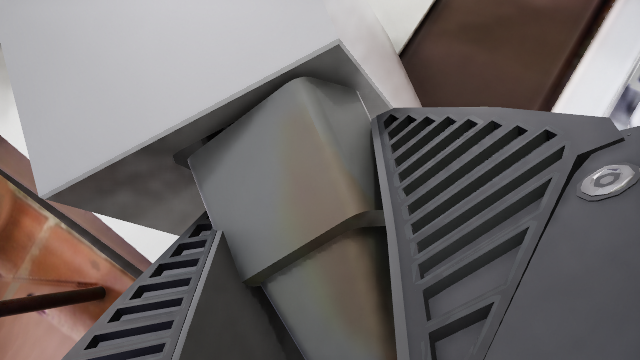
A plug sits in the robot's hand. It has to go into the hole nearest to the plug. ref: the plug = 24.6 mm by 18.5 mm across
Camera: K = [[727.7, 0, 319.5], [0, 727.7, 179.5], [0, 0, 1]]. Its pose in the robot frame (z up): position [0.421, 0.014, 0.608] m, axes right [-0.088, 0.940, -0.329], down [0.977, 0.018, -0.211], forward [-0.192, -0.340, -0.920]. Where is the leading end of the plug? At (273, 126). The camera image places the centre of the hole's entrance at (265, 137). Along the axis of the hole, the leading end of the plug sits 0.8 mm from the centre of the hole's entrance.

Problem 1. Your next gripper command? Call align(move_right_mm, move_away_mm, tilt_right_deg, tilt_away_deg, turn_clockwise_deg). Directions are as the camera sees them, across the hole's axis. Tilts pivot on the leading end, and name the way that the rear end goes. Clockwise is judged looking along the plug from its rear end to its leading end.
align(-1.9, 4.7, -3, -2, 16)
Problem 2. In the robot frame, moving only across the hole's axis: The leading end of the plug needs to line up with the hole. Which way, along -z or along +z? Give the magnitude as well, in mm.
-z, 4.0 mm
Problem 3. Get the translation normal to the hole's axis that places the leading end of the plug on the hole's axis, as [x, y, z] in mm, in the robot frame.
[1.4, -2.8, -4.0]
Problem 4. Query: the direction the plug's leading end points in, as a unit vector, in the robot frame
[-0.87, -0.48, 0.05]
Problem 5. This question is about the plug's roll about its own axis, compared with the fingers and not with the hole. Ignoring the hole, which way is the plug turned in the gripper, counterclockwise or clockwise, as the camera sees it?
It's turned counterclockwise in the gripper.
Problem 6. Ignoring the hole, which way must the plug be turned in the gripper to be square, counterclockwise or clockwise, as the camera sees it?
It must be turned clockwise in the gripper.
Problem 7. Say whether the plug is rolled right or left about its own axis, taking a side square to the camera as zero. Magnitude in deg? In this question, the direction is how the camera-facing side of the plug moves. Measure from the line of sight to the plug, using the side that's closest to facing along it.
Left, 30°
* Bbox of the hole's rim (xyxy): [164, 79, 355, 185]
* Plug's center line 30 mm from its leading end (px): (352, 305)
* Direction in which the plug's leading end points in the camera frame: [-0.40, -0.87, 0.28]
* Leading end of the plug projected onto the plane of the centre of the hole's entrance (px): (272, 122)
